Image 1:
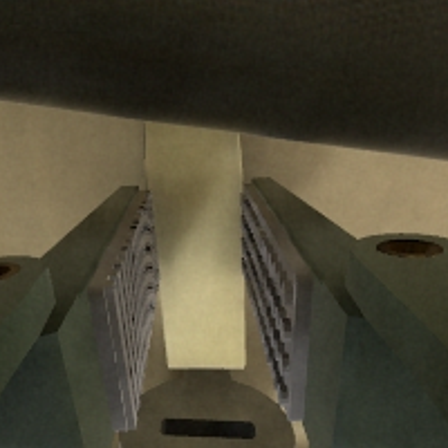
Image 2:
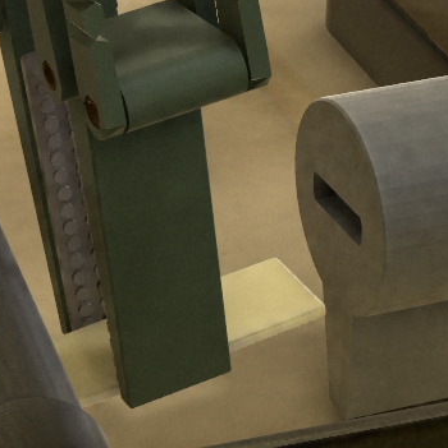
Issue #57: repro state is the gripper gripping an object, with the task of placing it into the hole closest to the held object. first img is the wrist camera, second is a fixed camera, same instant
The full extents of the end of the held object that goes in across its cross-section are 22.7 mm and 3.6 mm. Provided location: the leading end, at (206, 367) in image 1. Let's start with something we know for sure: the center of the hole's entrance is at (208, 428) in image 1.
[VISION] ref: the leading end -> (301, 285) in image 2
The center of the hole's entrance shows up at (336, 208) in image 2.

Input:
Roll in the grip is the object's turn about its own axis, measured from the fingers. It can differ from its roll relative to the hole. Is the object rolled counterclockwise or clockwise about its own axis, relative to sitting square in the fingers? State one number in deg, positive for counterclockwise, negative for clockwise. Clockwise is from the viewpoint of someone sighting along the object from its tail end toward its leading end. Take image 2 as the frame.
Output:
-5
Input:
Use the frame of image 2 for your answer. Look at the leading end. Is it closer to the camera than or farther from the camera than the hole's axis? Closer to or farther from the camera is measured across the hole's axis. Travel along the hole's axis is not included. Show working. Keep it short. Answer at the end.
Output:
Image 2: leading end at (301, 285), hole at (336, 208)
Image 1: leading end at (206, 367), hole at (208, 428)
Let g be the gap along the axis, d the offset away from image 2's camera, and s the offset downward in image 2
s ≈ 14.9 mm
In image 2 it looks 10.6 mm out along the axis: 0.93 g + 0.36 d - 0.01 s = 10.6
In image 1 it looks -1.9 mm across the axis (right is positive): 0.83 d - 0.56 s = -1.9
Solving: g = 8.6 mm, d = 7.8 mm
Answer: farther
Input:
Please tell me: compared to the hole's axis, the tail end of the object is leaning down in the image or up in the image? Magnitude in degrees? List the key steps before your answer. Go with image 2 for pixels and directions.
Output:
Leading end at (301, 285)
50 mm back along its center line: (94, 362)
If it were straight, that would be at (82, 328)
The difference has a component of 35.4 px down in the image
At about 4.73 px/mm, that's 35.4 / 4.73 = 7.5 mm
Its tail end leans asin(7.5 / 50) = 9° that way, so its leading end points up in the image
Answer: down, 9 degrees
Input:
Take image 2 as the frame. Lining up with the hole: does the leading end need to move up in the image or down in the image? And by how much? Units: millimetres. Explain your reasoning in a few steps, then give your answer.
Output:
Leading end at (301, 285), hole at (336, 208)
Gap along the axis ≈ 8.5 mm
Pushed straight in, it lands at (337, 277)
Its miss has a component of 68.6 px down in the image
Scale that way ≈ 4.59 px/mm
Offset = 68.6 / 4.59 = 14.9 mm
Answer: up, 14.9 mm
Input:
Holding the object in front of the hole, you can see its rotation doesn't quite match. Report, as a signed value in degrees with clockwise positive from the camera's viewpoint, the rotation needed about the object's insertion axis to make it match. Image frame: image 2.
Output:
-4 degrees
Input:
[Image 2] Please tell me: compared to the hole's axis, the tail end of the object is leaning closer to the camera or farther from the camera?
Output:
closer
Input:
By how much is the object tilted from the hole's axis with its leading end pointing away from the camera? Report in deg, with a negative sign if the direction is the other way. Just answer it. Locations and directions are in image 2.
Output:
3
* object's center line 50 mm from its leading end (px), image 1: (195, 184)
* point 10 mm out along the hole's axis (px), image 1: (210, 400)
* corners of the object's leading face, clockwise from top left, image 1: (169, 364), (245, 363), (245, 369), (167, 370)
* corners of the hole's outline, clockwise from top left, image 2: (313, 169), (361, 219), (361, 248), (313, 197)
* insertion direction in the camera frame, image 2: [0.95, -0.17, 0.25]
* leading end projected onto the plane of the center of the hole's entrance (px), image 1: (205, 390)
